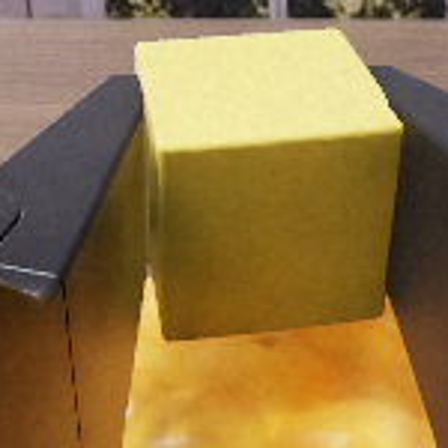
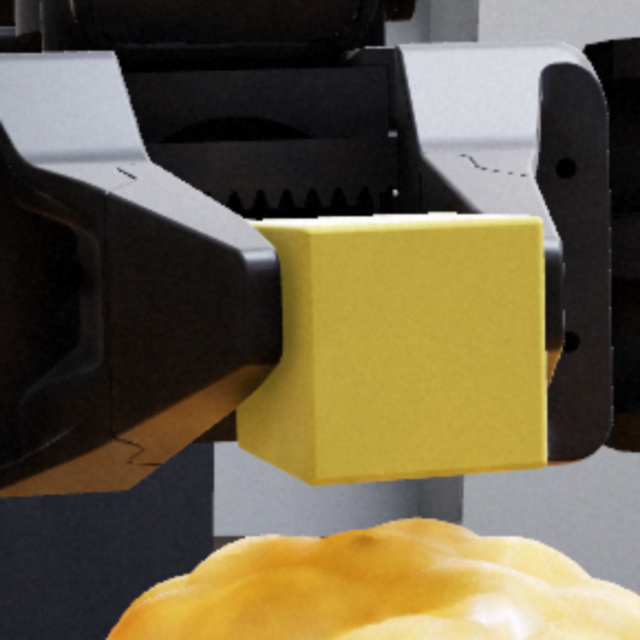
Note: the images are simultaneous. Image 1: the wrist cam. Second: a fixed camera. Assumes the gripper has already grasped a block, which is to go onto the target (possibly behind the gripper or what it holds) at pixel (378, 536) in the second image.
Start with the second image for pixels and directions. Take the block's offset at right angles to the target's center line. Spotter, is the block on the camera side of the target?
Yes
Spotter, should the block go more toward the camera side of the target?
No
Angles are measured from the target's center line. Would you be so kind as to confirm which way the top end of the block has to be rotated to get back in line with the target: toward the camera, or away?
Toward
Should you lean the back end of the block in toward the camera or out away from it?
toward
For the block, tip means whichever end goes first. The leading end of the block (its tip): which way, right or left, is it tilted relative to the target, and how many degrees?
Right, 3°
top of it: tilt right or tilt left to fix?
right
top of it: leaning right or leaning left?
left
